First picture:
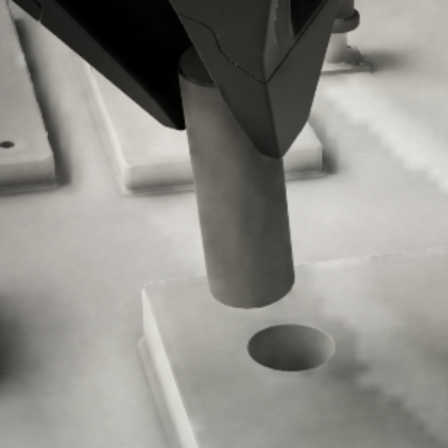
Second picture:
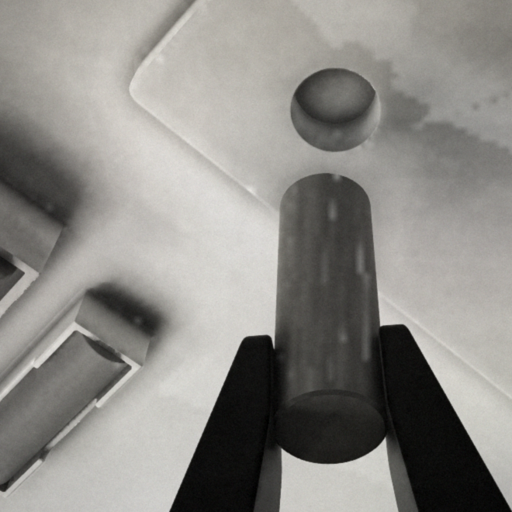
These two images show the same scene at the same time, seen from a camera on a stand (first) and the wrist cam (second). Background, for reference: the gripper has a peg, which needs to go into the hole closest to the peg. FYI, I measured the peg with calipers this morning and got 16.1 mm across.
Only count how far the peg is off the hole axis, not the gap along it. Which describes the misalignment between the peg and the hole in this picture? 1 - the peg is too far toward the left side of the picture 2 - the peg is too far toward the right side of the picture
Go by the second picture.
1
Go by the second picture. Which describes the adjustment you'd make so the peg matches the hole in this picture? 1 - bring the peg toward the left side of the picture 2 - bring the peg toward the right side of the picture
2
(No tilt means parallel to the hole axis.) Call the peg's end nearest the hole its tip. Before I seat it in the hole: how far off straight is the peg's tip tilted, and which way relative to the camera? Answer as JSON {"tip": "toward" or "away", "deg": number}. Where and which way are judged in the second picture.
{"tip": "toward", "deg": 10}
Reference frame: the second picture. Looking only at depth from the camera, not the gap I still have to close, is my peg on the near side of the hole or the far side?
It's on the far side.
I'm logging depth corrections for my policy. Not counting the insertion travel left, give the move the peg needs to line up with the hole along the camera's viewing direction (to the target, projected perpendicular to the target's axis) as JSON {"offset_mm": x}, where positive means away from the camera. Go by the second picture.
{"offset_mm": -10.6}
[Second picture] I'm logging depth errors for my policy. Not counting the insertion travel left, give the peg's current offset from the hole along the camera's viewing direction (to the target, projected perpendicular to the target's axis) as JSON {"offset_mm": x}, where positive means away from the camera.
{"offset_mm": 10.6}
